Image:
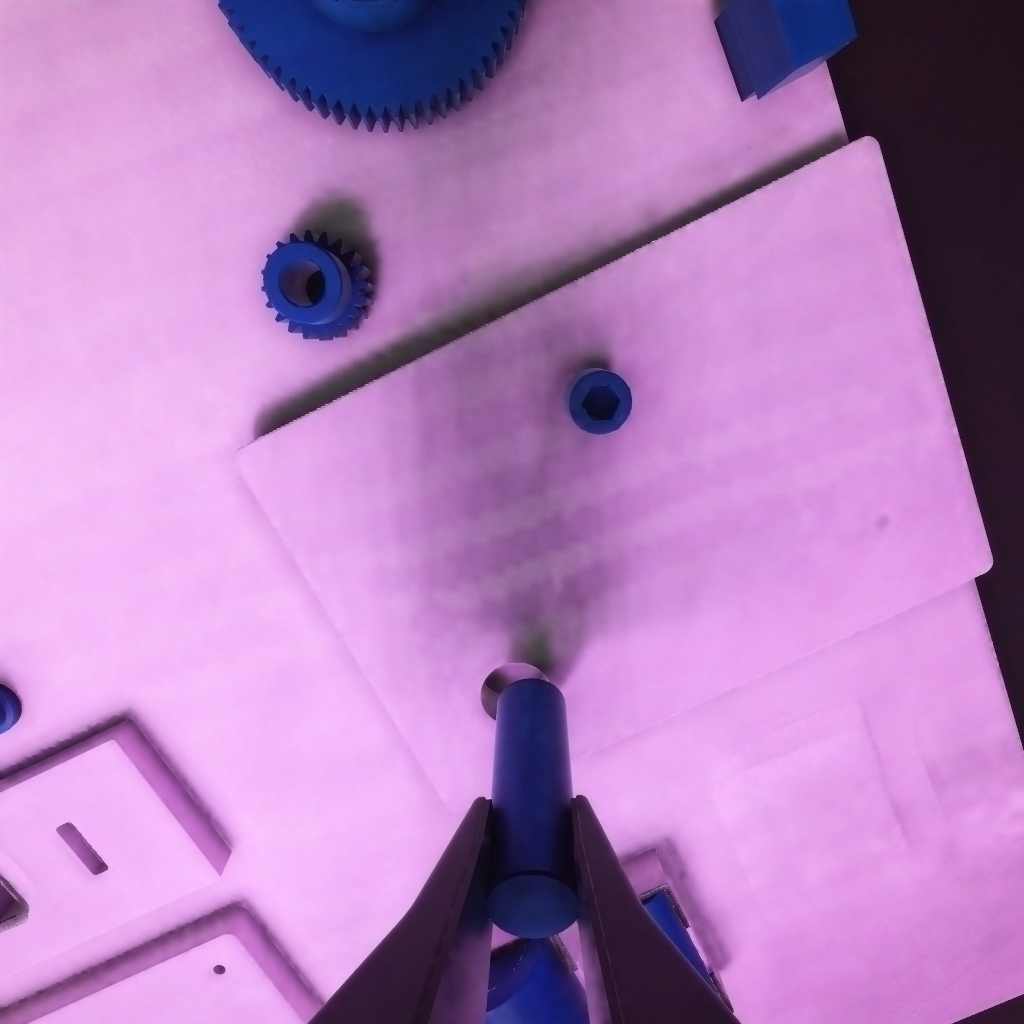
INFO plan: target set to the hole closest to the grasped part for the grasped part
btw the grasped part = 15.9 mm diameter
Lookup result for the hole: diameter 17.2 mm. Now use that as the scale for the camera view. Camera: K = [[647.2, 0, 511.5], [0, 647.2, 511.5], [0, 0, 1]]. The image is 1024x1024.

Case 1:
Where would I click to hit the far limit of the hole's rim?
(520, 725)

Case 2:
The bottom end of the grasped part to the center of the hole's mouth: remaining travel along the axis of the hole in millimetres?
9 mm

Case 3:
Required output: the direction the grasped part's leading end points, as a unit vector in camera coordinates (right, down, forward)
[0.02, -0.38, 0.92]

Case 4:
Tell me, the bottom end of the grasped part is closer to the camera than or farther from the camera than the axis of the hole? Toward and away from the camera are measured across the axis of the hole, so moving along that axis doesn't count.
closer

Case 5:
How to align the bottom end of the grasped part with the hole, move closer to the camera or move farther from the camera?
farther

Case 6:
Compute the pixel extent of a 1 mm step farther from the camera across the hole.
3.6

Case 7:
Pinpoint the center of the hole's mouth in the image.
(515, 694)

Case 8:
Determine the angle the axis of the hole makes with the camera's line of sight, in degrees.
31.4

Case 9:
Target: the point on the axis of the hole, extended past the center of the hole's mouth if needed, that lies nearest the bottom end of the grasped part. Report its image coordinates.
(518, 716)

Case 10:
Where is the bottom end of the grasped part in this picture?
(531, 705)

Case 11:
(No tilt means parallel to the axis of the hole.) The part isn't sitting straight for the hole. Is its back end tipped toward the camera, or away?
Away

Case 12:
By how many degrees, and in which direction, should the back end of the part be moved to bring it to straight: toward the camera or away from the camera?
6.4°, toward the camera

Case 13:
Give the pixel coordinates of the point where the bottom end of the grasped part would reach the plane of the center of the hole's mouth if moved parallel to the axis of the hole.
(527, 684)
